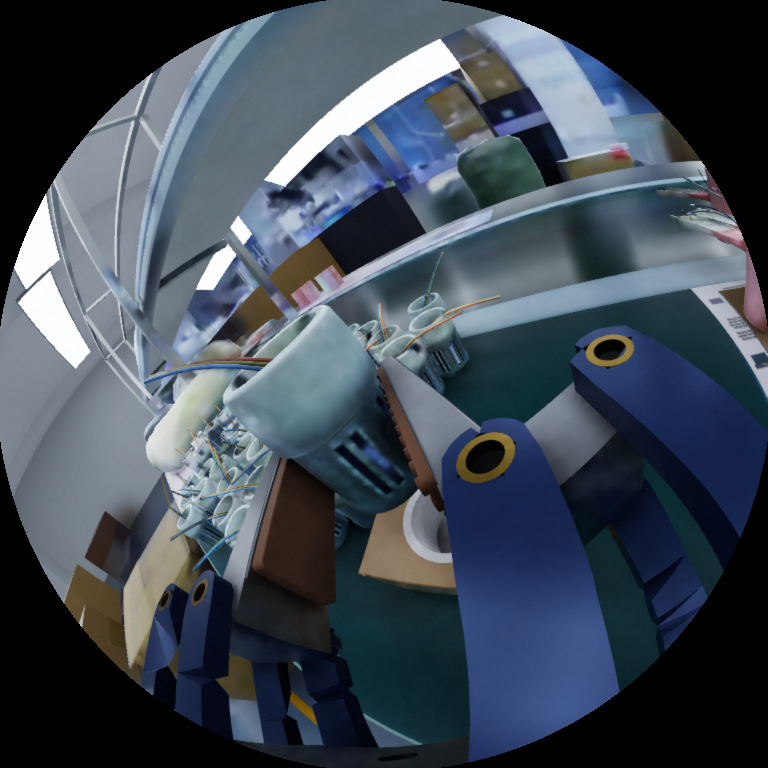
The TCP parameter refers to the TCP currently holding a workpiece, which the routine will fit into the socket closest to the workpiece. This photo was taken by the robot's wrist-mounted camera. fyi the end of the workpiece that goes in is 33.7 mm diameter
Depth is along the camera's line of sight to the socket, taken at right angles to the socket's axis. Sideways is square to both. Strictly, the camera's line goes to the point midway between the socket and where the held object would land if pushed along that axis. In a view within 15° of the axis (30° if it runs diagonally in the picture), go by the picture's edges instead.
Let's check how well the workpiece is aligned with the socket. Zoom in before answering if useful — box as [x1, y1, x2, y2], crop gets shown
[210, 190, 670, 650]
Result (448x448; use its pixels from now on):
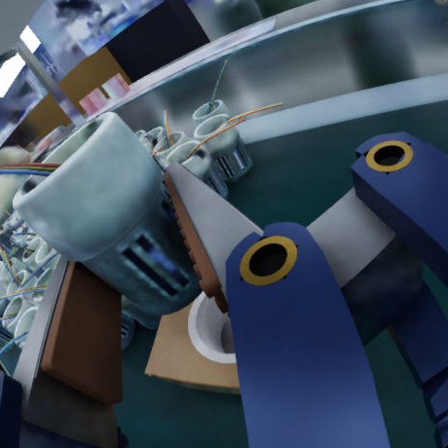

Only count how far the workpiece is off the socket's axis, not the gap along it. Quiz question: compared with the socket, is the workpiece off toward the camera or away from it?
Away from it

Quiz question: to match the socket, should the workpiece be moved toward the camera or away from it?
Toward it

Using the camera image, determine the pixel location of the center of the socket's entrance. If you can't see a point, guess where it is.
[234, 312]

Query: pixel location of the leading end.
[170, 271]

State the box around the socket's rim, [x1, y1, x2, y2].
[196, 275, 276, 353]

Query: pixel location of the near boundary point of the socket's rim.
[263, 338]

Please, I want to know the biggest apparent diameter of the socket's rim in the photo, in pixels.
86 px

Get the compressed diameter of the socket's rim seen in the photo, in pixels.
71 px

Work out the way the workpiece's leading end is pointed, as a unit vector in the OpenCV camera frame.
[0.53, 0.70, 0.48]

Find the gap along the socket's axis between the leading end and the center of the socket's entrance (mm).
33.9 mm

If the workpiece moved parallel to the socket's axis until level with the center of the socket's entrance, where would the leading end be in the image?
[213, 309]

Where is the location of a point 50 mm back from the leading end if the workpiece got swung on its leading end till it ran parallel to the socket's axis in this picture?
[64, 162]

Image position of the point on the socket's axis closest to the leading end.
[195, 274]

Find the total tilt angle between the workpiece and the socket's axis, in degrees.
0 degrees
